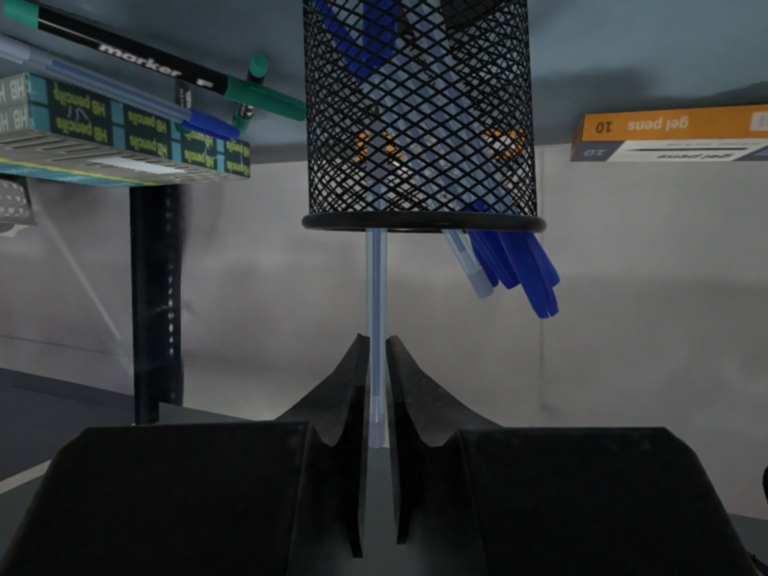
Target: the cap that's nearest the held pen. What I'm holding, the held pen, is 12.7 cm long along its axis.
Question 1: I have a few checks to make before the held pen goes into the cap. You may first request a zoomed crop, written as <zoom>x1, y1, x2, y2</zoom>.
<zoom>260, 10, 470, 220</zoom>
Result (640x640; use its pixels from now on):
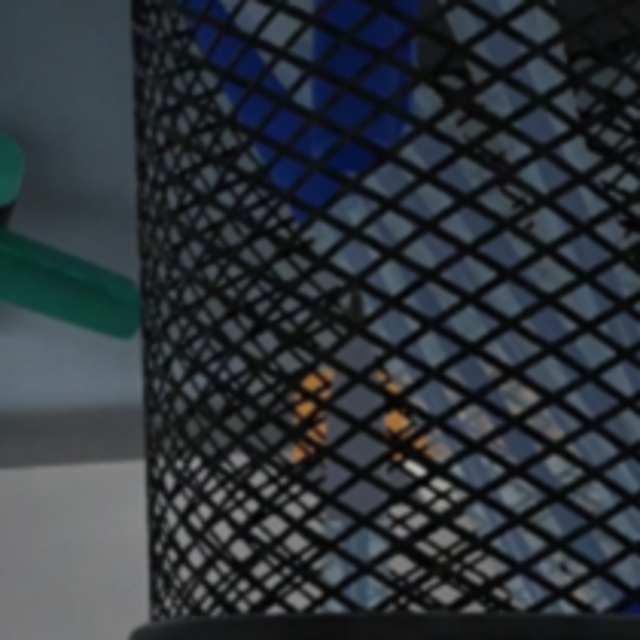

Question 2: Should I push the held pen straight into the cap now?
Not yet. Swing the held pen's tail end 7° nearer to the camera, pivoting on its leading end. Shift the held pen 4 mm further from the camera. Then guide it straight in.
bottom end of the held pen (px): (356, 278)
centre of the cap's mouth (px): (355, 157)
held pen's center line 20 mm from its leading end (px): (355, 475)
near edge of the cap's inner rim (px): (355, 141)
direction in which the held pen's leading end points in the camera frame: [0.01, -0.97, -0.25]
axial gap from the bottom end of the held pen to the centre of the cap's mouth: 14 mm
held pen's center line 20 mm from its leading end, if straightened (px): (353, 472)
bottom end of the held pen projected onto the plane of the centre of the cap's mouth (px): (358, 141)
